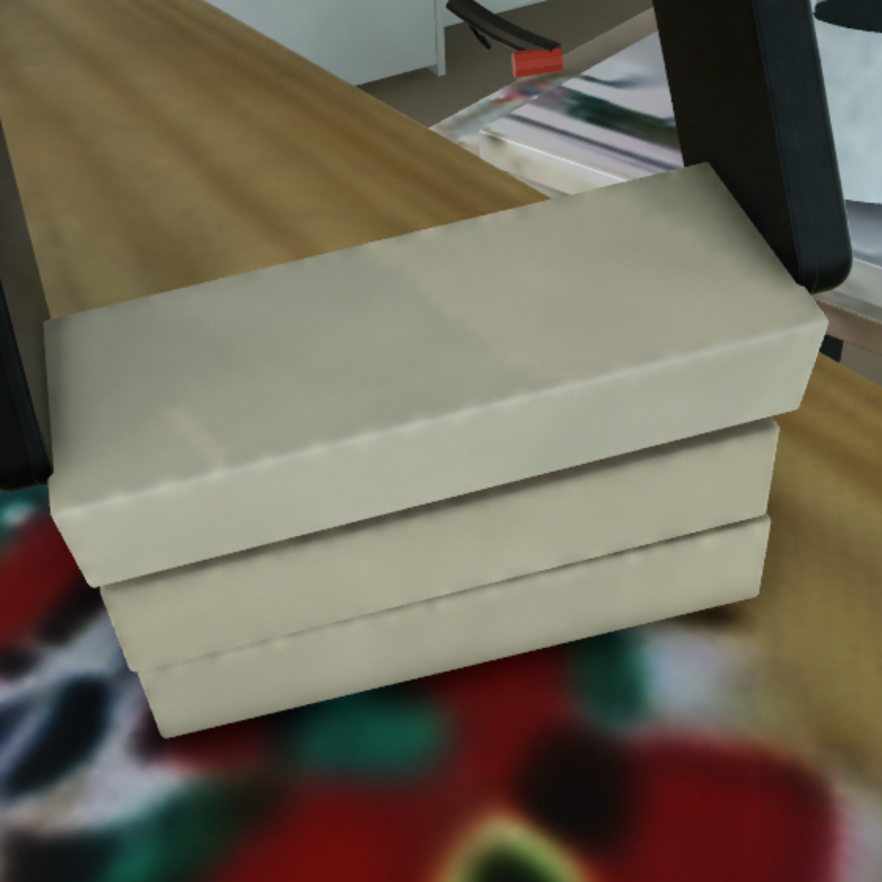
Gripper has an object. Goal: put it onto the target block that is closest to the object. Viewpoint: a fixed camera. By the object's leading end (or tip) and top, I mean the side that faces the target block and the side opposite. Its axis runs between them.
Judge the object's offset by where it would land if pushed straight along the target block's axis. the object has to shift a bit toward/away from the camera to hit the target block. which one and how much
away, 2.4 mm

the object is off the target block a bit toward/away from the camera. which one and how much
toward, 2.4 mm

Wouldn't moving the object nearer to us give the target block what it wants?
No

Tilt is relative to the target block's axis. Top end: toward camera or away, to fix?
away

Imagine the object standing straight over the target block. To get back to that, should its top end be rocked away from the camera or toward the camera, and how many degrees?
Away from the camera, 12 degrees.

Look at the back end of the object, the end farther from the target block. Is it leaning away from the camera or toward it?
Toward it
